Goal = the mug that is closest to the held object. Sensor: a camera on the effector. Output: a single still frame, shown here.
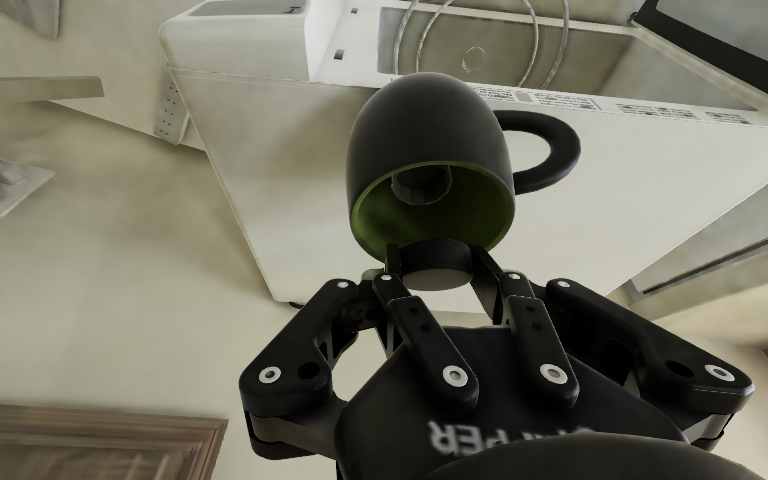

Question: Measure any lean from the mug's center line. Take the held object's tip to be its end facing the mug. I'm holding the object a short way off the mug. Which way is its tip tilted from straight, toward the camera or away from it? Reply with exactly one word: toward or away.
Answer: toward
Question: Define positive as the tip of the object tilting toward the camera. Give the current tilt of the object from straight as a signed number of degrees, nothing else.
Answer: 13
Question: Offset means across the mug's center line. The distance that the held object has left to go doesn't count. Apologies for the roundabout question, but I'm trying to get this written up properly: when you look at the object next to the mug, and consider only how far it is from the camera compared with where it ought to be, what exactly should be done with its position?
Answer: Move it closer to the camera
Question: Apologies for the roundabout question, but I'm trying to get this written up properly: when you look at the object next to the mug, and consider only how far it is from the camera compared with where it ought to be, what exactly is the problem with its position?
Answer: It's too far from the camera
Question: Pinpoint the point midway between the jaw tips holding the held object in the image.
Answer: (431, 260)
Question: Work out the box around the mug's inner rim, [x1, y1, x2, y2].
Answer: [355, 165, 508, 267]
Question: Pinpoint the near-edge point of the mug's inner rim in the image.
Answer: (423, 165)
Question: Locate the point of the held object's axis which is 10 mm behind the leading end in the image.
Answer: (433, 269)
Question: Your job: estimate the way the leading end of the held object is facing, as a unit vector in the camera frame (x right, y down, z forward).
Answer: [0.00, -0.90, 0.44]
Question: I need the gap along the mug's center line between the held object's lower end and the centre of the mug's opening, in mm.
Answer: 6
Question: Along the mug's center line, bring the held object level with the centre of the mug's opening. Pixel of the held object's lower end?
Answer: (431, 245)
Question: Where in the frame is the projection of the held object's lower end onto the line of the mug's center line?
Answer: (430, 234)
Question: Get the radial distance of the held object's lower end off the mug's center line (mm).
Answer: 17
